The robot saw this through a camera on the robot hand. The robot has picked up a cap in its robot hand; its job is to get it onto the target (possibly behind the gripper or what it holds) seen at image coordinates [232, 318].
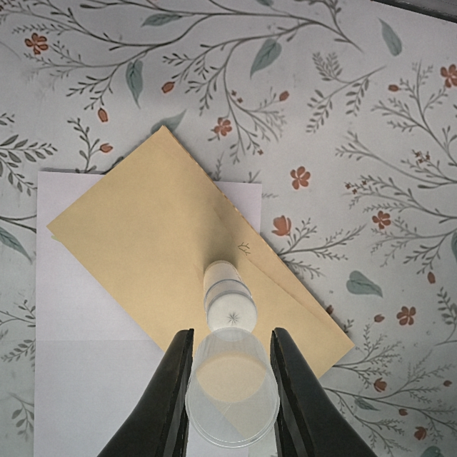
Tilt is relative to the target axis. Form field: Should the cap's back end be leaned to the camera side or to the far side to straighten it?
The back end should be leaned 7° to the far side.

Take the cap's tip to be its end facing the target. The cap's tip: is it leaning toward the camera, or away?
away

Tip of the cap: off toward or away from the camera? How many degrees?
Away, 7°

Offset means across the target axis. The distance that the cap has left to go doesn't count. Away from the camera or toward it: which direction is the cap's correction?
Toward the camera.

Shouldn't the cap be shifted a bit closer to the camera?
Yes

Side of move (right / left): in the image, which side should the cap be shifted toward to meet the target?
Right

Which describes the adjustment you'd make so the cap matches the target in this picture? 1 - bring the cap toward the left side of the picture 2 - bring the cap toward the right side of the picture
2

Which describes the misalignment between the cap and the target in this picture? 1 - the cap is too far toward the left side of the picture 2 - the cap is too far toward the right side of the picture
1

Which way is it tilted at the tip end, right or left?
right
